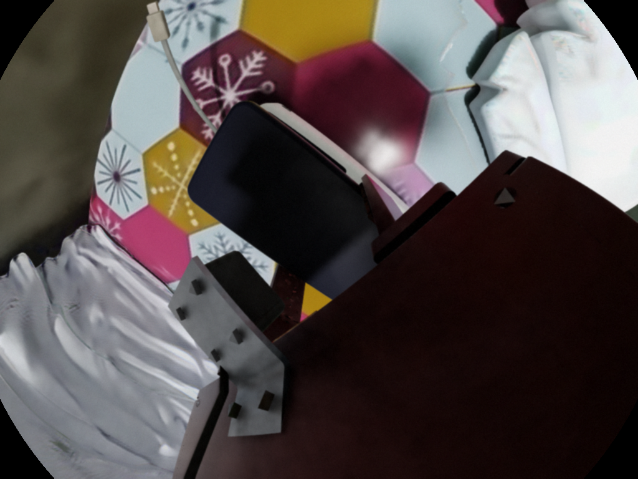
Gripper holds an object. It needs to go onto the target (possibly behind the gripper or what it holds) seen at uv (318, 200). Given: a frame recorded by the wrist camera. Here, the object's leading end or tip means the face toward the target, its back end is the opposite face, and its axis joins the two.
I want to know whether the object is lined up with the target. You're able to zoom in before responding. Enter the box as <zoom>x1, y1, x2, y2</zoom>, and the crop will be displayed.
<zoom>150, 0, 460, 310</zoom>
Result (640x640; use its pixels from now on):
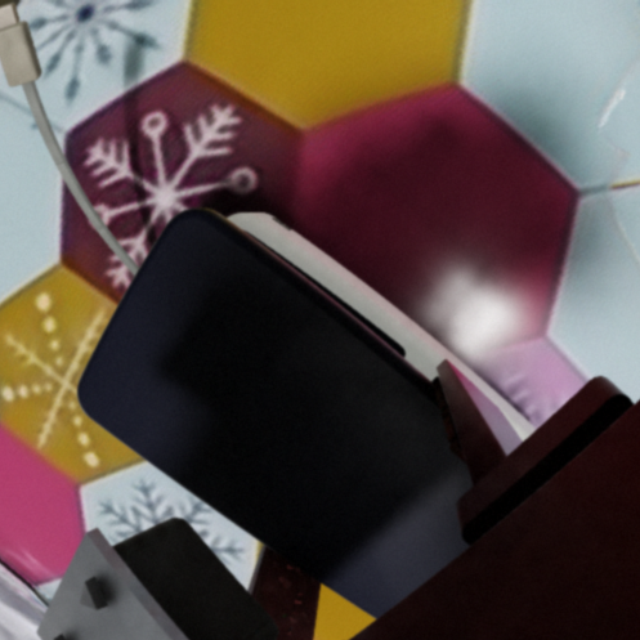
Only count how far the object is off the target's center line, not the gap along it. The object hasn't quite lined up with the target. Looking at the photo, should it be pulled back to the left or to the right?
It should be pulled back to the right.
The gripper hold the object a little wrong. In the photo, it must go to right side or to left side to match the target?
Right side
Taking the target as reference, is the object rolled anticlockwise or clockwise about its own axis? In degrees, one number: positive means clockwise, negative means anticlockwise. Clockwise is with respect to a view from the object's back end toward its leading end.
2
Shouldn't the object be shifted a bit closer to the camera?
Yes
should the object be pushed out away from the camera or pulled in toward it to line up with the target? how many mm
pulled in toward the camera, 3.1 mm
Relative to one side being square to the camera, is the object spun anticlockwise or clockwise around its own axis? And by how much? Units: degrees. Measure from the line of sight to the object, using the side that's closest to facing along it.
26 degrees clockwise
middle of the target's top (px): (347, 413)
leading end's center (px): (330, 454)
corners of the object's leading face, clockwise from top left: (195, 195), (579, 520), (426, 638), (79, 393)
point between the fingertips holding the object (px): (371, 485)
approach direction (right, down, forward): [0.11, -0.52, 0.85]
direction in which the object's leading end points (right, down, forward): [0.08, -0.51, 0.86]
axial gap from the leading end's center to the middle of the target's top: 25.7 mm
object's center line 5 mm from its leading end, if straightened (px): (328, 462)
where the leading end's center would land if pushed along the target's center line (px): (341, 420)
